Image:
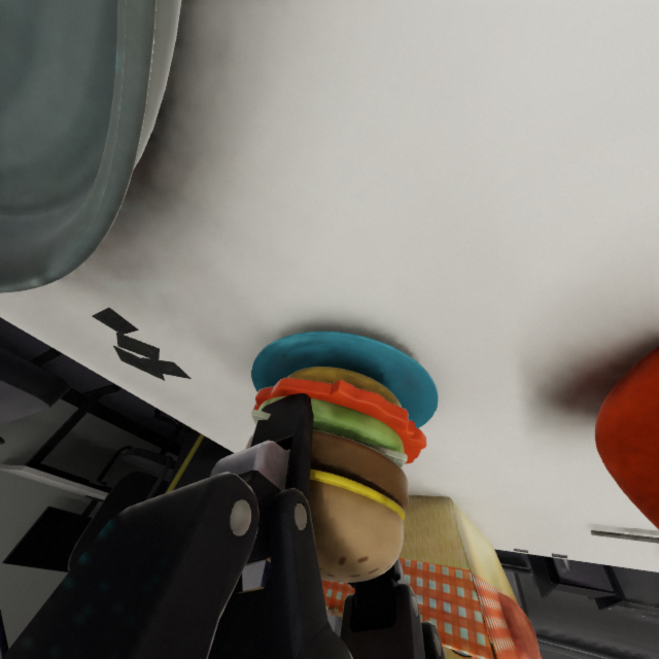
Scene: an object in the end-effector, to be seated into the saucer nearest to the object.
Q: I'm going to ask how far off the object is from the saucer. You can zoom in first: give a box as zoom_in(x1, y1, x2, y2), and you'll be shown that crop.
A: zoom_in(230, 280, 570, 620)
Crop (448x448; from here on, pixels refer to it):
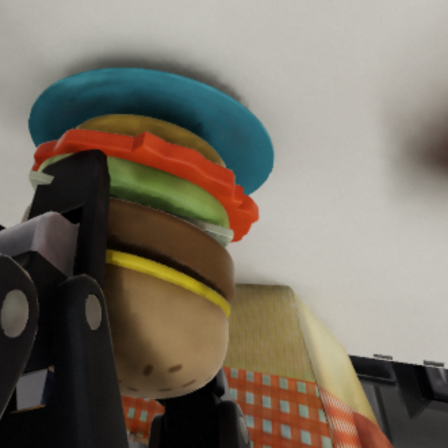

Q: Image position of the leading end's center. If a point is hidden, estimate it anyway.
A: x=145, y=158

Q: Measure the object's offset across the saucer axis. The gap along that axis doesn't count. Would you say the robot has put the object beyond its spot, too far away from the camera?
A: No

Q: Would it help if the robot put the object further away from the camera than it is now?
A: Yes

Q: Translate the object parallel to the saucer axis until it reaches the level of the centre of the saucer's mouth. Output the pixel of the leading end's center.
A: x=146, y=150

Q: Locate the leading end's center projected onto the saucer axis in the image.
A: x=144, y=164

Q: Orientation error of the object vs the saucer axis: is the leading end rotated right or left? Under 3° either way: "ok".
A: ok

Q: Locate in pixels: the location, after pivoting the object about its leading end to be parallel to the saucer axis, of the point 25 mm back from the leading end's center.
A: x=134, y=224

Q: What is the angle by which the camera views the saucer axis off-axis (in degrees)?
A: 61

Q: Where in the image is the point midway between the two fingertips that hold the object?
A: x=131, y=208

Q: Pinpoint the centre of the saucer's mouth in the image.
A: x=145, y=157

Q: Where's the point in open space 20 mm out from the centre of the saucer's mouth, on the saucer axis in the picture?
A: x=137, y=205
